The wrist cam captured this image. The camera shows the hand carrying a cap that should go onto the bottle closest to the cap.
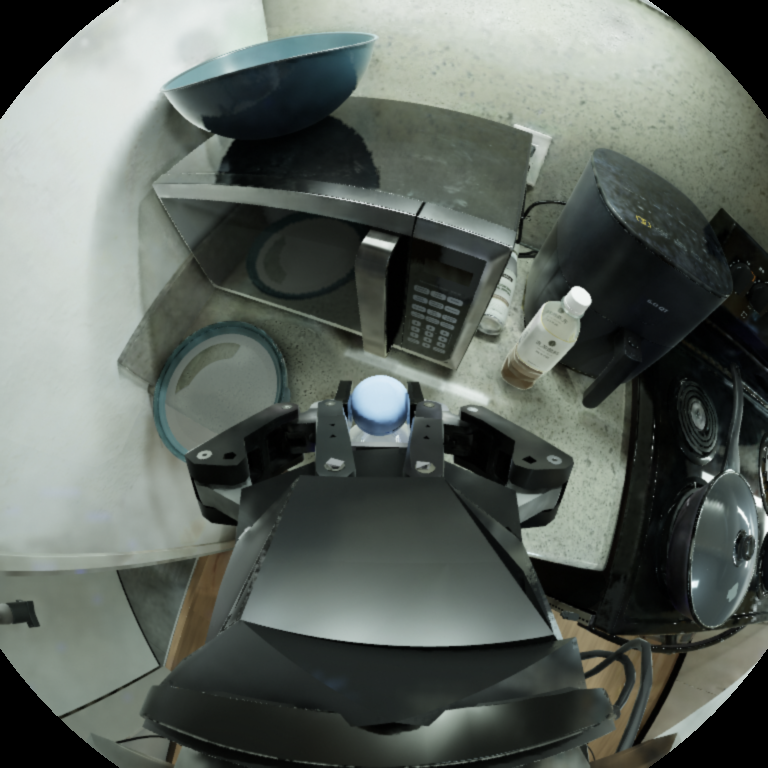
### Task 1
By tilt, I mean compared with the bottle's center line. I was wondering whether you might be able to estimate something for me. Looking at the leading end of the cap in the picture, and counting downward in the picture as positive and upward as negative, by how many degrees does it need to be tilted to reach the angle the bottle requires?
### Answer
-9°
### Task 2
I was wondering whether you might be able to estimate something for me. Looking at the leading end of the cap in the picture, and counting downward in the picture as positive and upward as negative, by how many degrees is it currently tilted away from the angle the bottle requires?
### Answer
+9°
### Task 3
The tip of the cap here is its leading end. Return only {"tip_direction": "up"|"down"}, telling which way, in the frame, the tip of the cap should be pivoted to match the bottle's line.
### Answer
{"tip_direction": "up"}
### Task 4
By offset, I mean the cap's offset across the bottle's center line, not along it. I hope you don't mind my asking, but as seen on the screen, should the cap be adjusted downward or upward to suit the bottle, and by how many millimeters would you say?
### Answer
Downward, 12 mm
